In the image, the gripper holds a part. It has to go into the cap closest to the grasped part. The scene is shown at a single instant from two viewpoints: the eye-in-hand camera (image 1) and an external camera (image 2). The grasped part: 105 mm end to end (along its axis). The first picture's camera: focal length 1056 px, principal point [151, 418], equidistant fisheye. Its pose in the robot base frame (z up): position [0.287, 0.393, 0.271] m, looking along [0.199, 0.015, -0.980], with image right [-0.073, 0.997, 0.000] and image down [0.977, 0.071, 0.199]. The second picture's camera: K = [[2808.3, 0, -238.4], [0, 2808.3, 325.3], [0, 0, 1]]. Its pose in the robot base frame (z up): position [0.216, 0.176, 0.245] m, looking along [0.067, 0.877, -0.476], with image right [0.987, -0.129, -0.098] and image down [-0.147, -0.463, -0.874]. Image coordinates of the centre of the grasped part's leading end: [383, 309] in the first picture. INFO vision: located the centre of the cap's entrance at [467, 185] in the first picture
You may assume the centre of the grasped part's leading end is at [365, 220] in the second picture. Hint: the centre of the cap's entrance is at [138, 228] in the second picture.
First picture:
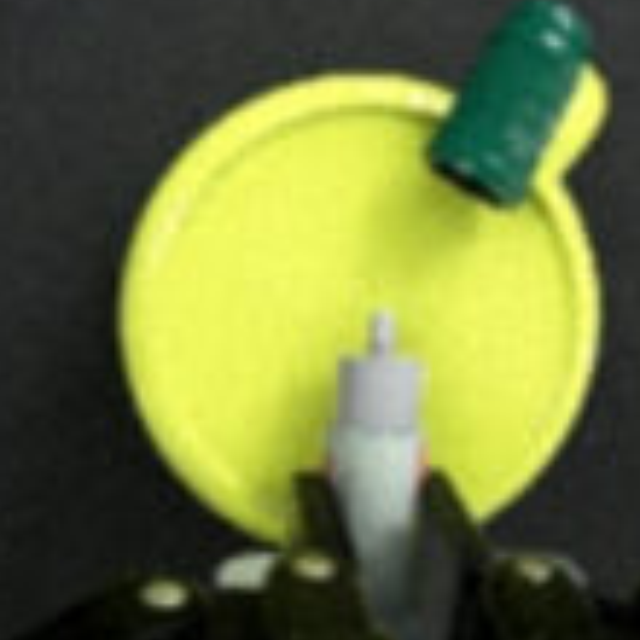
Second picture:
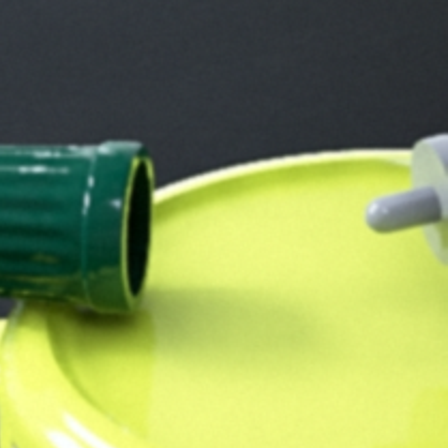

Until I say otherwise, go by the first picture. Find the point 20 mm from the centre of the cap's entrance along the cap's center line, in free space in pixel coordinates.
[407, 291]
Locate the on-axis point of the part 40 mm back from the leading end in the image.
[369, 558]
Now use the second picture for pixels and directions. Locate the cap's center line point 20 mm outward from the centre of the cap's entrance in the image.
[324, 238]
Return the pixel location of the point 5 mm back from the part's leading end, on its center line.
[411, 209]
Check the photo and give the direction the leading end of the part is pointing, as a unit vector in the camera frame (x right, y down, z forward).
[-0.97, 0.23, -0.07]
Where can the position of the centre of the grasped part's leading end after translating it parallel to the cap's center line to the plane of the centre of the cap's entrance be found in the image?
[132, 208]
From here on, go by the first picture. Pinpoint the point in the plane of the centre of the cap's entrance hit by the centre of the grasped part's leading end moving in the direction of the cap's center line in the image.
[459, 174]
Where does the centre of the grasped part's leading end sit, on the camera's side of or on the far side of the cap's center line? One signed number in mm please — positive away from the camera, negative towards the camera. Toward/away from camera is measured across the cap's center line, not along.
-4.6
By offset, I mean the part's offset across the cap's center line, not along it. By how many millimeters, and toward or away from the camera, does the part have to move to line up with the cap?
4.6 mm away from the camera.
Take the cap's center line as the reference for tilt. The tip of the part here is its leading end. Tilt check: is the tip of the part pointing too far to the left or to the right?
left
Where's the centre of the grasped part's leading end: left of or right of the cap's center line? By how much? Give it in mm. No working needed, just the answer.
left, 2.0 mm
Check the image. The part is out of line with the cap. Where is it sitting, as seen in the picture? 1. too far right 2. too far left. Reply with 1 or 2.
2
